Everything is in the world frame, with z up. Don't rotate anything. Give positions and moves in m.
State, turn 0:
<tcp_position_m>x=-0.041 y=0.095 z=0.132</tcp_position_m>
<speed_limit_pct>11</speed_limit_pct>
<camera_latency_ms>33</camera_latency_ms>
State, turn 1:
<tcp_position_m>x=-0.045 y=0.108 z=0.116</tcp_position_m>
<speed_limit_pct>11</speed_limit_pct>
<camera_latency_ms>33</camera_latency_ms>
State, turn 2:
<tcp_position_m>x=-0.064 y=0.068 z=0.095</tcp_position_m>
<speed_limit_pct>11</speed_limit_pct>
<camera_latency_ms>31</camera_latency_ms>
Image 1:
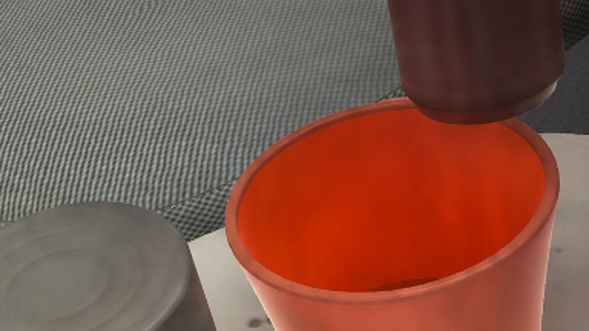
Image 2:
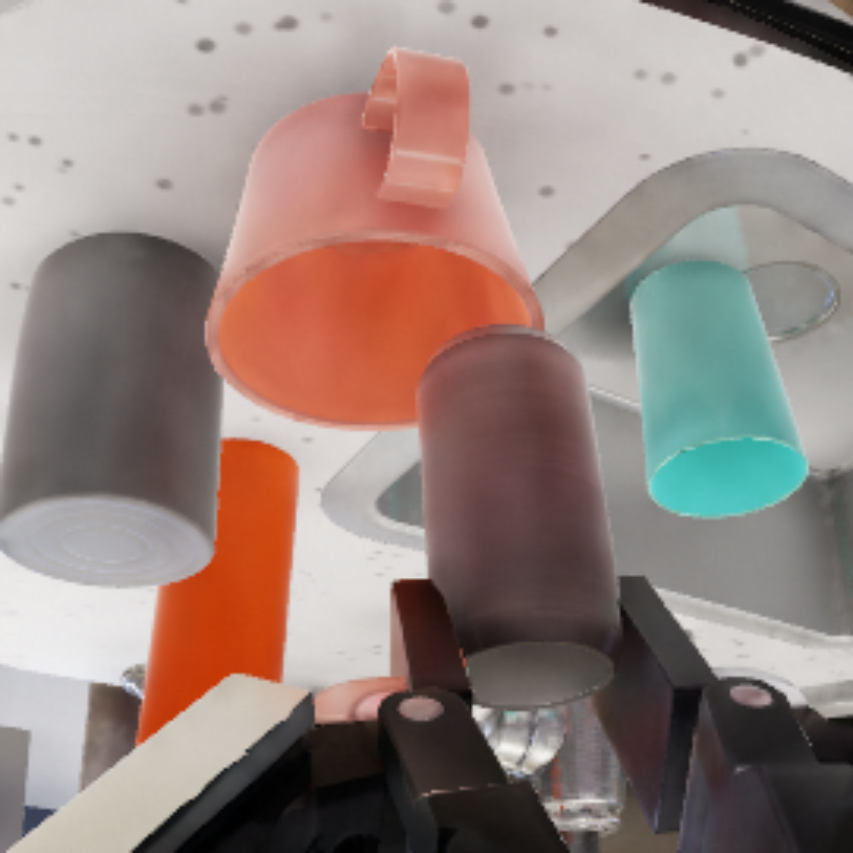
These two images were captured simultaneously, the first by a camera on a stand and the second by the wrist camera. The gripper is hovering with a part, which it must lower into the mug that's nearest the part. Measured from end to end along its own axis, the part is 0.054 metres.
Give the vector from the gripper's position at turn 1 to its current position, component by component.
x=-0.019 y=-0.040 z=-0.021
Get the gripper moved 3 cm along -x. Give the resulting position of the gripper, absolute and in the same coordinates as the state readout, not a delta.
x=-0.094 y=0.068 z=0.095
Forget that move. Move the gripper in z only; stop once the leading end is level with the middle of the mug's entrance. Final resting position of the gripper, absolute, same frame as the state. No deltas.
x=-0.064 y=0.068 z=0.084
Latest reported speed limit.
11%
